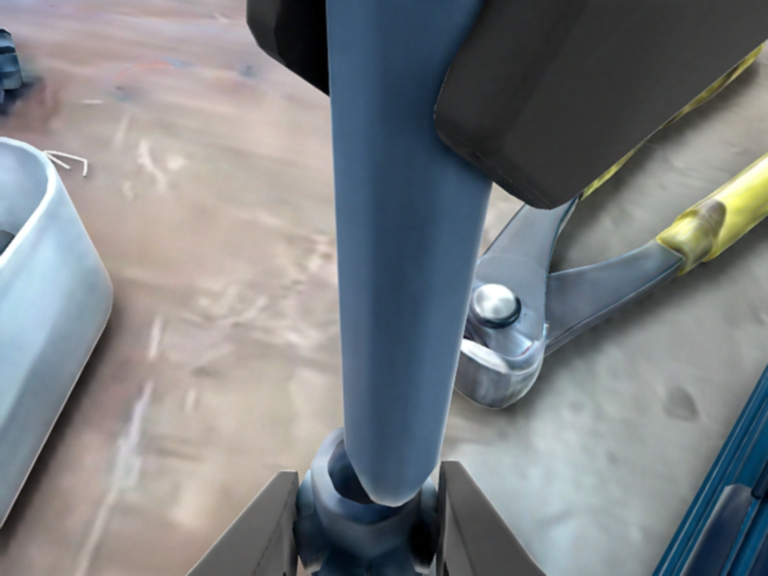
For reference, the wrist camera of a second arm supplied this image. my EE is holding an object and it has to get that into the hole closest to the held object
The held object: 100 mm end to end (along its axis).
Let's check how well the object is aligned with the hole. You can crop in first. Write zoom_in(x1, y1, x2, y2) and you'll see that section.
zoom_in(130, 166, 540, 576)
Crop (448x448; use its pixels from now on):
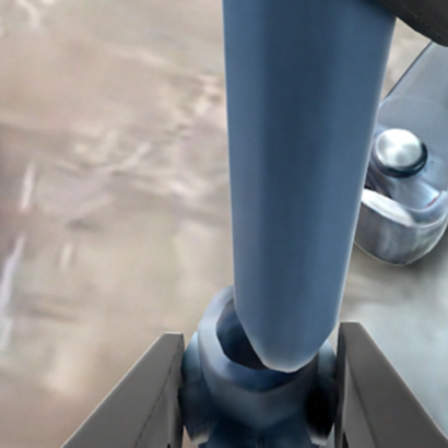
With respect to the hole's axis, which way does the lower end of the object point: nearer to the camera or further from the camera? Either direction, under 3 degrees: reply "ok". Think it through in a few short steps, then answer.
If it were straight, the object would be seen about 25° from end-on
It's seen about 25° from end-on
Its rear end leans 25 - 25 = 0°
Answer: ok
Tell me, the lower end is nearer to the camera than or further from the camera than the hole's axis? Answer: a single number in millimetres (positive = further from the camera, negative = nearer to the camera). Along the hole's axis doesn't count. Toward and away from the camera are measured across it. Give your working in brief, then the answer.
Lower end at (285, 341), hole at (259, 328)
Gap along the axis ≈ 11.7 mm
Pushed straight in, it lands at (282, 384)
Its miss has a component of 54.9 px nearer to the camera
Scale that way ≈ 7.97 px/mm
Offset = 54.9 / 7.97 = 6.9 mm
Answer: -6.9
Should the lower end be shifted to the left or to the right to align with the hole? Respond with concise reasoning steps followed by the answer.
Lower end at (285, 341), hole at (259, 328)
Gap along the axis ≈ 11.7 mm
Pushed straight in, it lands at (282, 384)
Its miss has a component of 25.0 px to the right
Scale that way ≈ 8.36 px/mm
Offset = 25.0 / 8.36 = 3.0 mm
Answer: Left
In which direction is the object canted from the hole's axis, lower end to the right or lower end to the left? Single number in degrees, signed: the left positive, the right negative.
0
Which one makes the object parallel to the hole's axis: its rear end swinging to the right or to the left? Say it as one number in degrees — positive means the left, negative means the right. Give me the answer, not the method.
0
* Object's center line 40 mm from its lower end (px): (304, 75)
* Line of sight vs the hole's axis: 25 degrees
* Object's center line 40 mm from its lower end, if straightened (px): (303, 80)
